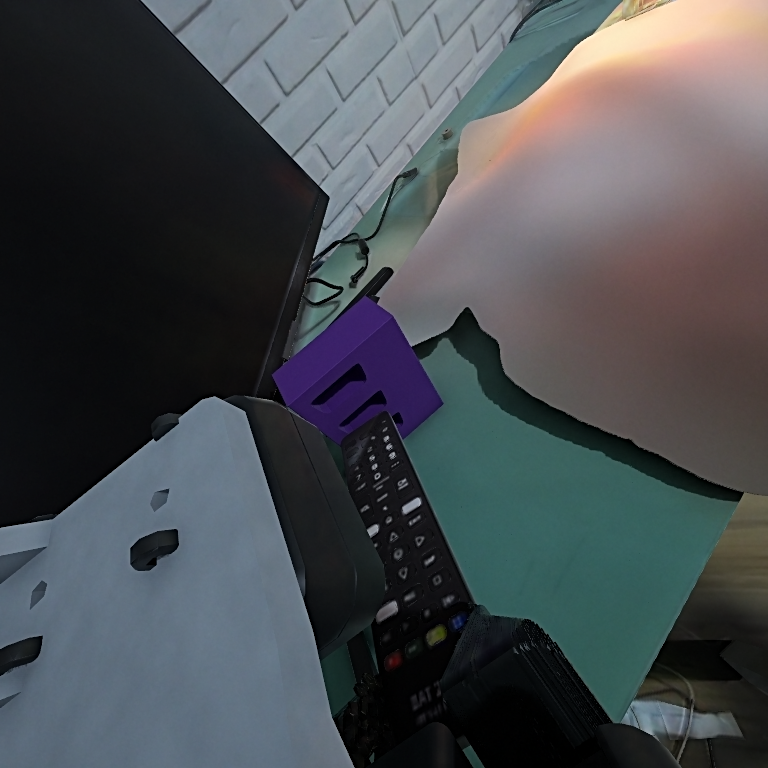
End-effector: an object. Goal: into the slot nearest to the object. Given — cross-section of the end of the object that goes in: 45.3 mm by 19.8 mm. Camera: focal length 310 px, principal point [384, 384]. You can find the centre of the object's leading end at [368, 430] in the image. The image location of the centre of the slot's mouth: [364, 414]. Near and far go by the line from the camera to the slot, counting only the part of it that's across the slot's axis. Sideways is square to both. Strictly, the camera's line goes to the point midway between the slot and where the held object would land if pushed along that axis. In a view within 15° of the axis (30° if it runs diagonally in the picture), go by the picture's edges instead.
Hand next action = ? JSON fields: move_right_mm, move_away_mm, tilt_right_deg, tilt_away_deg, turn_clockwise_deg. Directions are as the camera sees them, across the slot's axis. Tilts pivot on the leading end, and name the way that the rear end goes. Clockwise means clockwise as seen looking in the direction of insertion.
{"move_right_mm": 5.4, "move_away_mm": -1.9, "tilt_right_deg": 11, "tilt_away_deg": 15, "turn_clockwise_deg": 0}
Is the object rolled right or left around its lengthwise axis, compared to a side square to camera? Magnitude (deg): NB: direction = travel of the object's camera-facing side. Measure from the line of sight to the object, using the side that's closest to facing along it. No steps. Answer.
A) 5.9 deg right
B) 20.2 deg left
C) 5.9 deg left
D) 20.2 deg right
B
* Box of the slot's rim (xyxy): [338, 390, 386, 434]
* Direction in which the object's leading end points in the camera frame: [-0.22, -0.45, 0.86]
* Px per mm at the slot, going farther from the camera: 0.8
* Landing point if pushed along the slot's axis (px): [360, 419]
